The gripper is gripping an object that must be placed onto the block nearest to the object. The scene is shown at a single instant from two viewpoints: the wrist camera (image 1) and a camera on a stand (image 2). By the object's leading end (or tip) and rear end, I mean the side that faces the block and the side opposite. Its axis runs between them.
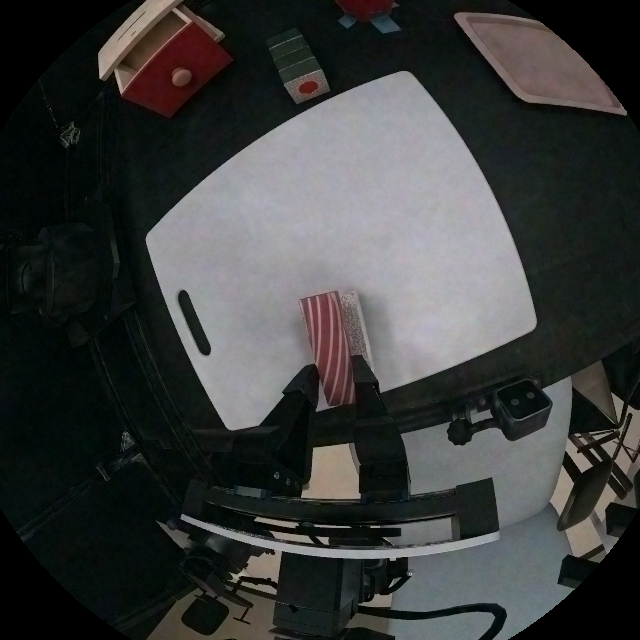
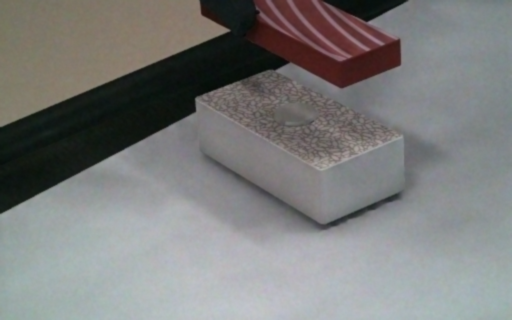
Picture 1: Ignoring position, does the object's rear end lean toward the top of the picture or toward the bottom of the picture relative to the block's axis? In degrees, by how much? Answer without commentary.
1° up
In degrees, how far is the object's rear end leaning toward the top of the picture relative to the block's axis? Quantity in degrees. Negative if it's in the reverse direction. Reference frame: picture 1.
+1
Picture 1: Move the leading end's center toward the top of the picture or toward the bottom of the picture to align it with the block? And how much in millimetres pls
3.8 mm down
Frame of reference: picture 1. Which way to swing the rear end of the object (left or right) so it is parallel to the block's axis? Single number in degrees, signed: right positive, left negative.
-1
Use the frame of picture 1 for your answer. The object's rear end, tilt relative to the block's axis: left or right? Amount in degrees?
1° right
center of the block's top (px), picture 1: (342, 342)
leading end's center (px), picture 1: (334, 348)
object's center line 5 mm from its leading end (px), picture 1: (332, 350)
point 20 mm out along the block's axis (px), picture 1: (337, 350)
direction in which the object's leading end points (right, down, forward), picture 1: [0.25, -0.19, 0.95]
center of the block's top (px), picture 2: (295, 112)
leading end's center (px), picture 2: (297, 39)
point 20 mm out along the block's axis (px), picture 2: (292, 58)
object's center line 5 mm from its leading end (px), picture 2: (296, 25)
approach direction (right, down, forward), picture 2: [0.05, 0.88, 0.47]
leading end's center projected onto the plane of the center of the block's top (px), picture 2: (301, 116)
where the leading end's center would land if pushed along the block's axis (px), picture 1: (341, 337)
